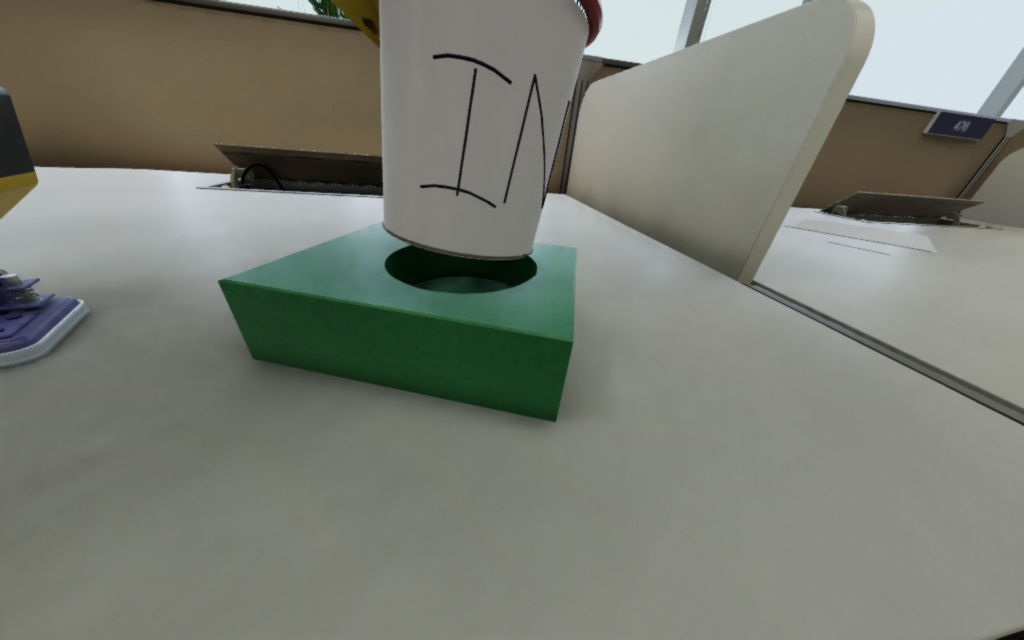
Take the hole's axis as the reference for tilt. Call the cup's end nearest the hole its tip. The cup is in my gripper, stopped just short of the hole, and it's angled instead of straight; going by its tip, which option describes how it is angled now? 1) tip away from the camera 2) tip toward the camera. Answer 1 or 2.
2

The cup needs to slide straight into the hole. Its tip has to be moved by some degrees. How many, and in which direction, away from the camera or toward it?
2 degrees, away from the camera.

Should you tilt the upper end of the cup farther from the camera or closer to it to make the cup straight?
closer

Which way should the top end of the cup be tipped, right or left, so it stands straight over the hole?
It should be tipped left.

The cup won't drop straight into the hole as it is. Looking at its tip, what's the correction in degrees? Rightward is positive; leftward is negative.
+8°

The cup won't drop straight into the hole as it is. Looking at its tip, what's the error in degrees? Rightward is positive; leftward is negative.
-8°

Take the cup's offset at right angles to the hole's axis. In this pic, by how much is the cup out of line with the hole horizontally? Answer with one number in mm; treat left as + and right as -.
+1.4 mm

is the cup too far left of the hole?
yes

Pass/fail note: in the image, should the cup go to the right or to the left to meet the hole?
To the right
